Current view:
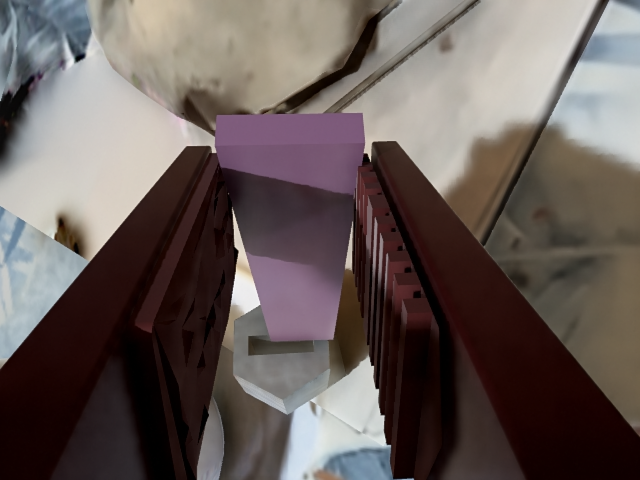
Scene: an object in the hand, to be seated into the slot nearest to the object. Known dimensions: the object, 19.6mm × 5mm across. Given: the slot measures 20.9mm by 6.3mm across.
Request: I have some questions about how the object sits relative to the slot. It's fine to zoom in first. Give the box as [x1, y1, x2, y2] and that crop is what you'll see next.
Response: [210, 240, 390, 420]
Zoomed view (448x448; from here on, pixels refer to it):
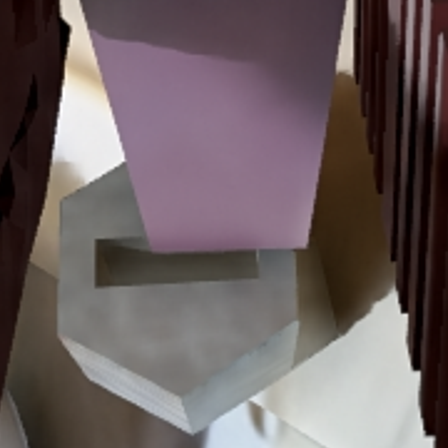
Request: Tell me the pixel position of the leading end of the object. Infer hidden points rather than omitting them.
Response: (229,230)
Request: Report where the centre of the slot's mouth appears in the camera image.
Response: (177,258)
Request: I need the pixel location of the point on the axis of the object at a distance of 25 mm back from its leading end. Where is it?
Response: (225,170)
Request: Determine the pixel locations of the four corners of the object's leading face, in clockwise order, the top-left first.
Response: (152,213), (304,209), (306,247), (151,252)
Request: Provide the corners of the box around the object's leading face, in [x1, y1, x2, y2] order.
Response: [151, 209, 306, 252]
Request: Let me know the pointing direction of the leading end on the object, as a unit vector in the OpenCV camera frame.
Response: [-0.02, 0.43, 0.90]
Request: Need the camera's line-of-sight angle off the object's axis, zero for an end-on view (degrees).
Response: 15
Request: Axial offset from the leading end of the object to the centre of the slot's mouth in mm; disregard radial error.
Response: Unclear when looking along the axis: roughly 0 to 7 mm. A side view would settle it.
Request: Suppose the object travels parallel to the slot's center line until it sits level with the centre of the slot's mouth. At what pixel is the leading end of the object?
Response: (229,236)
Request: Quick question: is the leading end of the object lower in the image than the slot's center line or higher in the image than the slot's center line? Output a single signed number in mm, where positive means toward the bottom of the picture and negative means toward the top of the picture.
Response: -2.9
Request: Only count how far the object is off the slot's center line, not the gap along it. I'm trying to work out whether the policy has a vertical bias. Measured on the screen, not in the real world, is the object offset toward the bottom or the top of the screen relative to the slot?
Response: Top
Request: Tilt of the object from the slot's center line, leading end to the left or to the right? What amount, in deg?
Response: 0°
